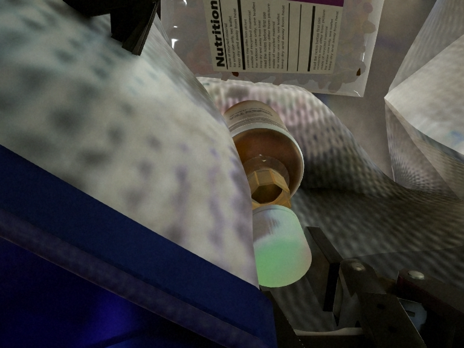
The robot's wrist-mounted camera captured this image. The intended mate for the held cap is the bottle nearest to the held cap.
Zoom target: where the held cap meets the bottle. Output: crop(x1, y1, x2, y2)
crop(190, 160, 340, 310)
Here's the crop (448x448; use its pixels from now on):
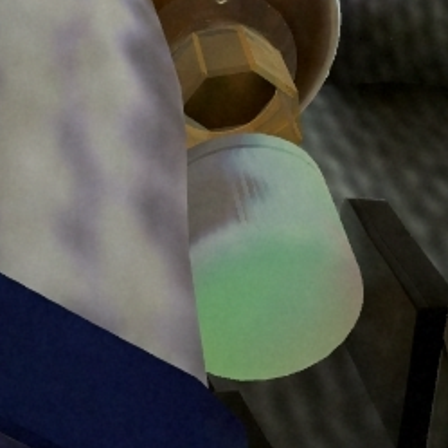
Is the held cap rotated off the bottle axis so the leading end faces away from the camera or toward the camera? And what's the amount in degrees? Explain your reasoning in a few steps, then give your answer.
If it were straight, the held cap would be seen about 30° from end-on
It's seen about 42° from end-on
Its tail end leans 42 - 30 = 12° away from the camera, so its leading end points toward the camera
=> toward, 12°
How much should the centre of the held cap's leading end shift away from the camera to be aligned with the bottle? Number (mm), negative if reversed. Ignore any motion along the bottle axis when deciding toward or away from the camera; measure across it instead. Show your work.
Leading end at (235,206), bottle at (236,126)
Gap along the axis ≈ 23.2 mm
Pushed straight on, it lands at (221,145)
Its miss has a component of 14.5 px away from the camera
Scale that way ≈ 4.86 px/mm
Offset = 14.5 / 4.86 = 3.0 mm
=> -3.0
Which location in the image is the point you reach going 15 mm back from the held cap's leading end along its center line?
(248,270)
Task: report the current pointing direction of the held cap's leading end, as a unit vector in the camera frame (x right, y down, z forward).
[-0.04, -0.53, 0.85]
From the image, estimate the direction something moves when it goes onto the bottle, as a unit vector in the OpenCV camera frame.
[-0.02, -0.34, 0.94]
